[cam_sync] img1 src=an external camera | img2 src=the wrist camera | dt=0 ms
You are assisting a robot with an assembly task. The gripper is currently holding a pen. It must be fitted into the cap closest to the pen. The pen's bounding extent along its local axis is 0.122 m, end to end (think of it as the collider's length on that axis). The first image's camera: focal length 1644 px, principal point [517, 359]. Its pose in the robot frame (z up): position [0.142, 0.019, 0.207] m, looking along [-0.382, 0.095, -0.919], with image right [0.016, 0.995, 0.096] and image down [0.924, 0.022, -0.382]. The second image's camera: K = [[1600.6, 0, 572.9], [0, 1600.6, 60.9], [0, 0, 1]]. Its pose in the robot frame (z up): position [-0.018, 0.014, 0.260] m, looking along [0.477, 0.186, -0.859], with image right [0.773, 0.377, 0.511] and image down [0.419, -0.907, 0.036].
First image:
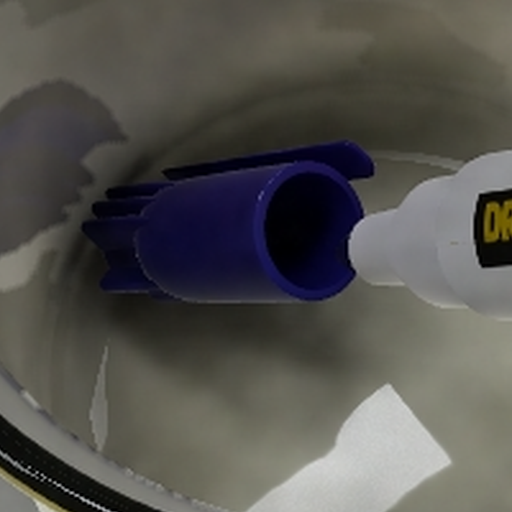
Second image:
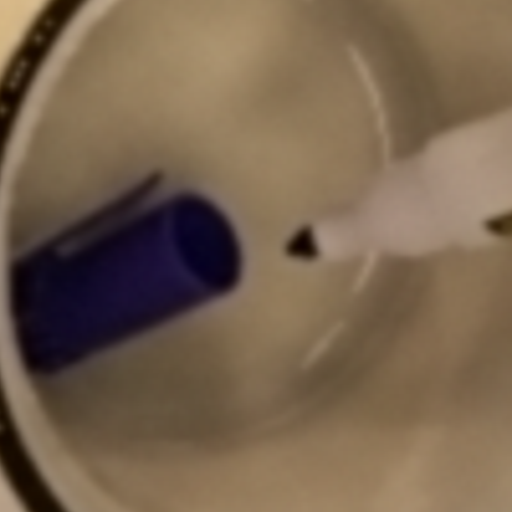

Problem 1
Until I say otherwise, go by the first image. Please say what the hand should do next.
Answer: Swing the pen's tail end 7° away from the camera, pivoting on its leading end. Move the pen 2.6 mm up in the image and 5.5 mm away from the camera. Then push it straight in.
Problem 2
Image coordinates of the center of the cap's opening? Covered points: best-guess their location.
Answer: [313, 231]
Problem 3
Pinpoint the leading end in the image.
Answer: [340, 253]
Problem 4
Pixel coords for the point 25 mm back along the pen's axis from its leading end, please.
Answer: [482, 238]
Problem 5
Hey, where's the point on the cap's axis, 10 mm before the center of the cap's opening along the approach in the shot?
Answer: [370, 226]
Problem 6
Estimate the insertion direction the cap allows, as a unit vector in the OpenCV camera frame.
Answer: [-0.70, -0.01, 0.72]
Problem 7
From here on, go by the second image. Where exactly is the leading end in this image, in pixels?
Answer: [287, 250]
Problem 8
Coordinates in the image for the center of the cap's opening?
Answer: [205, 242]
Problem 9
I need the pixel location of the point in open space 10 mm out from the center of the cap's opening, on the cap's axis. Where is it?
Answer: [260, 214]
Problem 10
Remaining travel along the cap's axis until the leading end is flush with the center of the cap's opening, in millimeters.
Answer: 11.5 mm
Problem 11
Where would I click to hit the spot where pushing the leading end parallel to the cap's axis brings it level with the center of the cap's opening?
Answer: [224, 281]
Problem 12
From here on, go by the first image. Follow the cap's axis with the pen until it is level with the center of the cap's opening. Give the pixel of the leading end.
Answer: [275, 257]
